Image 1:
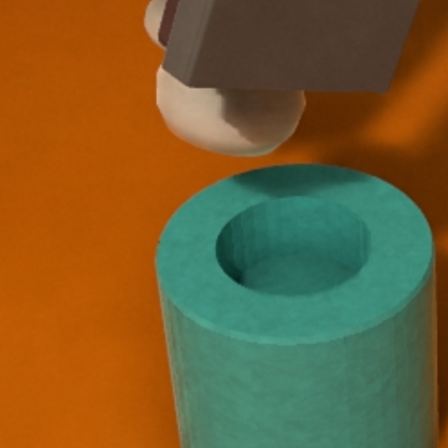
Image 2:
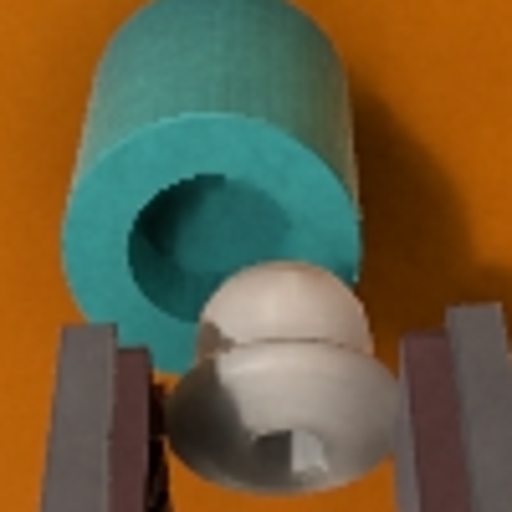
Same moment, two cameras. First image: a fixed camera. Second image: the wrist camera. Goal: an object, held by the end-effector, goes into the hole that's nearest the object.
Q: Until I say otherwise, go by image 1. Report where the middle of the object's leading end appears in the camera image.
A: [221, 131]
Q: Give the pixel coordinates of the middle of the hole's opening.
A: [293, 244]
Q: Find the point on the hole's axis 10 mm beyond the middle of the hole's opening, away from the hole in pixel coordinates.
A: [286, 153]
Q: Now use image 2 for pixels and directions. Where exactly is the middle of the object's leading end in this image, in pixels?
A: [281, 301]
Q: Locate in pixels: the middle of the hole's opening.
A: [211, 251]
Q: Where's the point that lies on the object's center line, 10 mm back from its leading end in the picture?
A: [285, 429]
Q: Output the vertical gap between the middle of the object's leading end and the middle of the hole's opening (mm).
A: 10.6 mm
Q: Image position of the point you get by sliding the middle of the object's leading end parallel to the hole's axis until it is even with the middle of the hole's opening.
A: [280, 218]
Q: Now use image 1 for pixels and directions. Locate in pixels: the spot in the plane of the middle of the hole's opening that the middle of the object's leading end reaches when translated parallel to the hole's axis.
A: [231, 226]
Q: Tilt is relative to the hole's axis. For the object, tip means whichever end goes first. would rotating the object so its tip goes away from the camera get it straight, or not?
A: yes
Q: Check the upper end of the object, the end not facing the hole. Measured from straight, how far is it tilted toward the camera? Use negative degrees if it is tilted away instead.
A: -12°
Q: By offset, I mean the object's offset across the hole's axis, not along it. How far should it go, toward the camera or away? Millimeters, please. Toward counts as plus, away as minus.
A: +3.4 mm
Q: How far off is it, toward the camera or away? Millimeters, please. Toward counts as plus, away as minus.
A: -3.4 mm
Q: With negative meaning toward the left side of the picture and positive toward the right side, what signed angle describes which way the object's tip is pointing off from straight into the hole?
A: -17°
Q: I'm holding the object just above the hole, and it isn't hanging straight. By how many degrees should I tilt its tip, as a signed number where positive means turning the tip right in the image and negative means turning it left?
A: 17°
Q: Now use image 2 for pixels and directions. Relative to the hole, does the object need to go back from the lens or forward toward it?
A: Back from the lens, 3.1 mm.
